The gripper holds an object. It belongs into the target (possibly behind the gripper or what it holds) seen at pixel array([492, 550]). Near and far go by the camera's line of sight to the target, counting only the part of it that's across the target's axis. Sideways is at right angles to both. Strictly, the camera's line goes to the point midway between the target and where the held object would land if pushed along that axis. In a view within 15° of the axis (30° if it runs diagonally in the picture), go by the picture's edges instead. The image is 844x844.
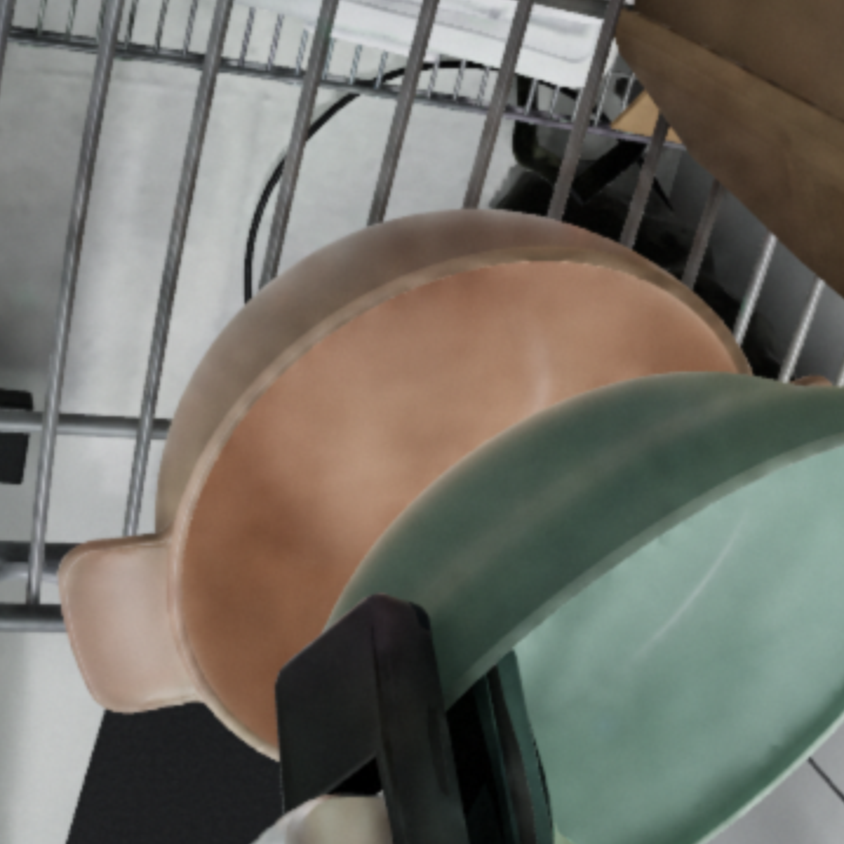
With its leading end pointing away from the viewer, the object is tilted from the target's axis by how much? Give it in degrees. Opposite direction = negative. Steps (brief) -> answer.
If it were straight, the object would be seen about 45° from end-on
It's seen about 61° from end-on
Its rear end leans 61 - 45 = 16° away from the viewer, so its leading end points toward the viewer
Answer: -16
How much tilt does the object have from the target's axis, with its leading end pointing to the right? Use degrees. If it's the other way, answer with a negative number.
-2
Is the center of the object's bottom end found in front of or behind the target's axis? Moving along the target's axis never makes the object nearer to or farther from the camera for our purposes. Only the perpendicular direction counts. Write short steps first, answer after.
Leading end at (539, 567), target at (492, 550)
Gap along the axis ≈ 23.3 mm
Pushed straight in, it lands at (483, 492)
Its miss has a component of 52.2 px toward the viewer
Scale that way ≈ 4.12 px/mm
Offset = 52.2 / 4.12 = 12.7 mm
Answer: in front
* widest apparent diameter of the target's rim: 618 px
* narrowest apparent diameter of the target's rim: 459 px
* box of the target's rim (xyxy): [183, 262, 754, 776]
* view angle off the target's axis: 43 degrees
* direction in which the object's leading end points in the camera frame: [-0.55, -0.57, 0.61]
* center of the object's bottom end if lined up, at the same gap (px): (546, 626)
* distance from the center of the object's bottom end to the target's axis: 13.6 mm
